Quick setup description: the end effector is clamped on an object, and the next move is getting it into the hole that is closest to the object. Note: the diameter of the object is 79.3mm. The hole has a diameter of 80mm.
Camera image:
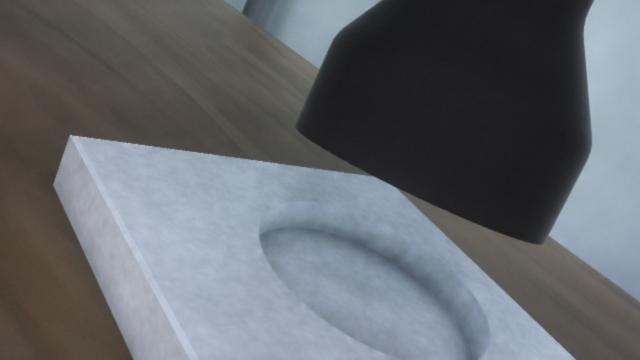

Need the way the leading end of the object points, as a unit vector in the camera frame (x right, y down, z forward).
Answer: [-0.41, 0.90, 0.14]

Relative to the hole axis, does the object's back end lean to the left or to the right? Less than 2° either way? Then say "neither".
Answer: left

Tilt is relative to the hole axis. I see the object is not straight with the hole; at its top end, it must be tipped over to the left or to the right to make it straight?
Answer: It must be tipped to the right.

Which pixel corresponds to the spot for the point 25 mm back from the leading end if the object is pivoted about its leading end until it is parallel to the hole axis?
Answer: [458, 108]

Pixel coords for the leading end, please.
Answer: [416, 182]

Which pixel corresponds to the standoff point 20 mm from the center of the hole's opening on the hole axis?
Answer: [406, 222]

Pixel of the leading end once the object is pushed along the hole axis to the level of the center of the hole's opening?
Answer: [366, 270]

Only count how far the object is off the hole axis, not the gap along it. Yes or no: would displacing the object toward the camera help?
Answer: No

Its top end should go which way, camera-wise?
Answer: Toward the camera.

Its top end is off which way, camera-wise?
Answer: Away from the camera.

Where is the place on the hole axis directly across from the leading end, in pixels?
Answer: [427, 186]

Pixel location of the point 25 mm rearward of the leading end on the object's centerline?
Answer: [454, 104]

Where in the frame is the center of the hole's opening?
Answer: [376, 274]

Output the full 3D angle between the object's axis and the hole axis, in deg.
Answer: 13
